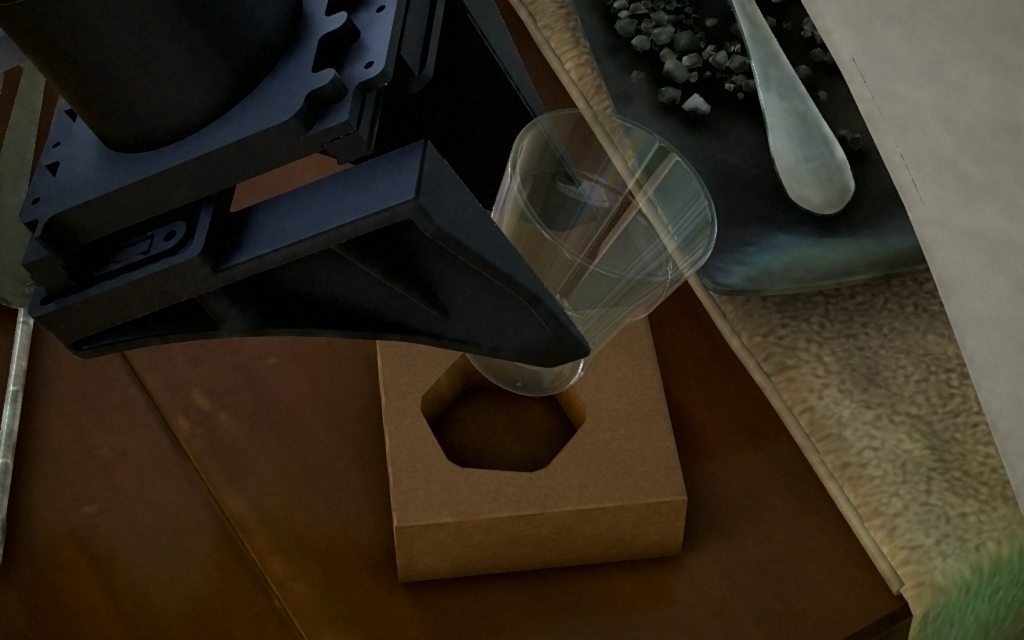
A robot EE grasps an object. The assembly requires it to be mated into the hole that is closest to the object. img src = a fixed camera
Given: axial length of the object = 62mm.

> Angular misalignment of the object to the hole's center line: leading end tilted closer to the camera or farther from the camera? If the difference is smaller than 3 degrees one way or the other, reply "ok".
ok

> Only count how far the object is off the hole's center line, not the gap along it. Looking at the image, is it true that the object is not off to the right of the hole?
No

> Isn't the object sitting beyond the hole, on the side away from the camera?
No

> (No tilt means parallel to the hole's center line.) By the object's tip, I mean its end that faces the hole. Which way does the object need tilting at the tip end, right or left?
Right

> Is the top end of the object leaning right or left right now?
Right

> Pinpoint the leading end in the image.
[519, 342]

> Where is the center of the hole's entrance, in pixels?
[503, 408]

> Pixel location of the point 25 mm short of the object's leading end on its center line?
[556, 285]

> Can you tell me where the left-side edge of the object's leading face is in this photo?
[455, 326]

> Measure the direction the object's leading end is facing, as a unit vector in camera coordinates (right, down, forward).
[-0.37, 0.59, 0.72]

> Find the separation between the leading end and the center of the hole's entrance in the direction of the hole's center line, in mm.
33

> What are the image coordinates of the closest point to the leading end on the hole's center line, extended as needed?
[503, 331]

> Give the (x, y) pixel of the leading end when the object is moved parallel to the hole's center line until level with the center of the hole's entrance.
[518, 419]
